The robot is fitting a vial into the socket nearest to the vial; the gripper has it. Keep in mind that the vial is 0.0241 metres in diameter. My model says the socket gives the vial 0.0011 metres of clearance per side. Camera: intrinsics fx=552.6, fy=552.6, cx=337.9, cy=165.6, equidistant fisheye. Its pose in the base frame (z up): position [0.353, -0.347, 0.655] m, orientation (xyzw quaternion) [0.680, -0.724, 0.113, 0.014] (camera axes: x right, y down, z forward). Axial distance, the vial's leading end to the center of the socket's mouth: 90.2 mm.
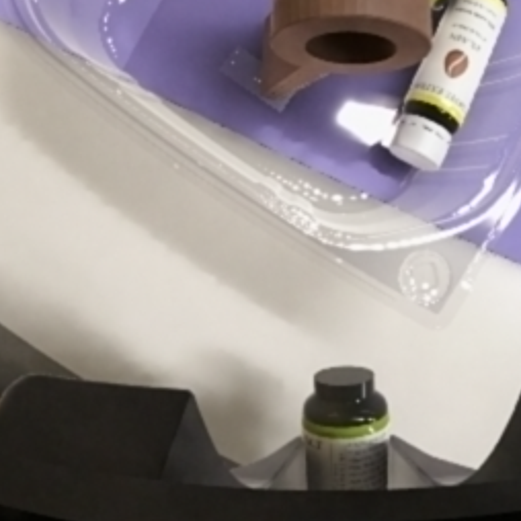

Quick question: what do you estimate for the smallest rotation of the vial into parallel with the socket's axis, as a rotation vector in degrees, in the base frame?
[1, 5, -4]
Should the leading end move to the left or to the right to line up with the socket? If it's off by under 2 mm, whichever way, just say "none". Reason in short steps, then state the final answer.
Leading end at x=344, y=375, socket at x=350, y=49
Gap along the axis ≈ 90.2 mm
Pushed straight in, it lands at x=352, y=48
Its miss has a component of 1.3 px to the right
Scale that way ≈ 3.52 px/mm
Offset = 1.3 / 3.52 = 0.4 mm
Answer: none
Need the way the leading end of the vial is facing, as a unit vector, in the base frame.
[1.00, -0.02, 0.09]
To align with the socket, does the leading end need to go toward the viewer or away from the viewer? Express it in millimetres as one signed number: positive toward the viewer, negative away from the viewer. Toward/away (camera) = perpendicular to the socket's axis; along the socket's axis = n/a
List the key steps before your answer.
Leading end at x=344, y=375, socket at x=350, y=49
Gap along the axis ≈ 90.2 mm
Pushed straight in, it lands at x=352, y=48
Its miss has a component of 0.4 px toward the viewer
Scale that way ≈ 1.25 px/mm
Offset = 0.4 / 1.25 = 0.3 mm
Answer: -0.3
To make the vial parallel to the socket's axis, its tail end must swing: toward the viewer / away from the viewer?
Toward
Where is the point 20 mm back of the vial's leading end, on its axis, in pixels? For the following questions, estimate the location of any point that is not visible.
x=346, y=440
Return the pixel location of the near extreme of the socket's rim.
x=351, y=31
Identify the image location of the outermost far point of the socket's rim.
x=350, y=64
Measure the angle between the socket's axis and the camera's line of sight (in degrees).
69°
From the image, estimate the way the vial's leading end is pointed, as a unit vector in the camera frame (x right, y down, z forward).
[-0.03, -1.00, 0.05]
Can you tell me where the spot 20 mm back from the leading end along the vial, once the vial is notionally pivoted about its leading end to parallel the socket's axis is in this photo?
x=341, y=443
